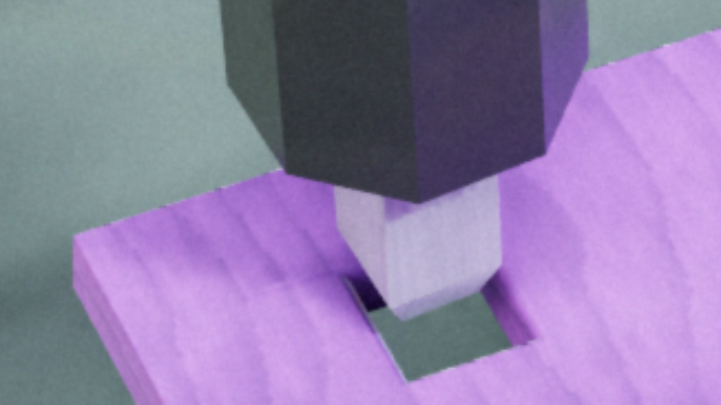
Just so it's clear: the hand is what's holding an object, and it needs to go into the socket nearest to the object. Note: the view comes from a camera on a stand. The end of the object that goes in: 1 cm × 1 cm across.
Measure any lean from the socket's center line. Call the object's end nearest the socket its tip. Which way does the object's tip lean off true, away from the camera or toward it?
Toward
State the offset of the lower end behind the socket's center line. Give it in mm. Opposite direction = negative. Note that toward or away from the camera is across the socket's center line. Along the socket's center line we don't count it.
1
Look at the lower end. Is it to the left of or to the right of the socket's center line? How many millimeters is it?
2 mm left
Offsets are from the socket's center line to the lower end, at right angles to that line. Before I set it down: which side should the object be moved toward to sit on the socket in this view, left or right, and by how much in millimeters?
Right, 2 millimeters
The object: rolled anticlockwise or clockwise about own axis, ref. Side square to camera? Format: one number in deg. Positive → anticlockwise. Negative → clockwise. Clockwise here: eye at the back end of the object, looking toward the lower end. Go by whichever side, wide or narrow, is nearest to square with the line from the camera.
23
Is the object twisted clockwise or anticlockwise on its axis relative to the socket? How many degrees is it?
2 degrees anticlockwise
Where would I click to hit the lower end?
(421, 278)
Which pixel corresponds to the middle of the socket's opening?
(443, 304)
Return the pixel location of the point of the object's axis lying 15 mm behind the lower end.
(413, 151)
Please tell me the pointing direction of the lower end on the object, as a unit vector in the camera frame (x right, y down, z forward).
[0.05, 0.71, 0.70]
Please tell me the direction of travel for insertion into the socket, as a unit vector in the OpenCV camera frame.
[-0.04, 0.69, 0.73]
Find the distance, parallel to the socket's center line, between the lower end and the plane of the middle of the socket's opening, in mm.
2 mm
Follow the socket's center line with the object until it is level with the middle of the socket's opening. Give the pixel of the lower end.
(420, 291)
